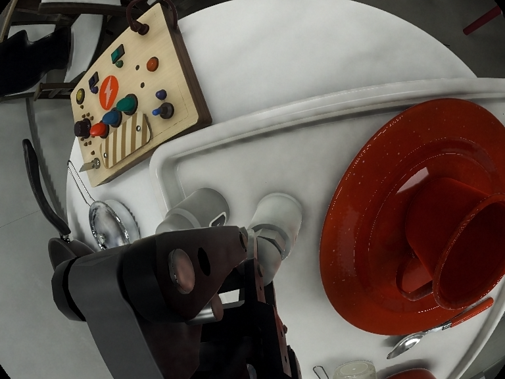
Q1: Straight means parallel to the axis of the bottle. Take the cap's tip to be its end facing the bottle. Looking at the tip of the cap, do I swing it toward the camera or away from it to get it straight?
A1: Away
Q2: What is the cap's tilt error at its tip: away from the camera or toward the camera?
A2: The tip is off by 6° toward the camera.
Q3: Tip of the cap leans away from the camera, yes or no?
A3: No
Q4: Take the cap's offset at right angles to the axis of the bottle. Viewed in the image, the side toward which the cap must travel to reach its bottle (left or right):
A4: Right
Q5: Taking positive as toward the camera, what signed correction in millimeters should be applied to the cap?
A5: +2.8 mm
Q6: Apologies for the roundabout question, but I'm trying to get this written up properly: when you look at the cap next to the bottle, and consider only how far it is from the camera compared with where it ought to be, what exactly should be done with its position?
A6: Move it closer to the camera
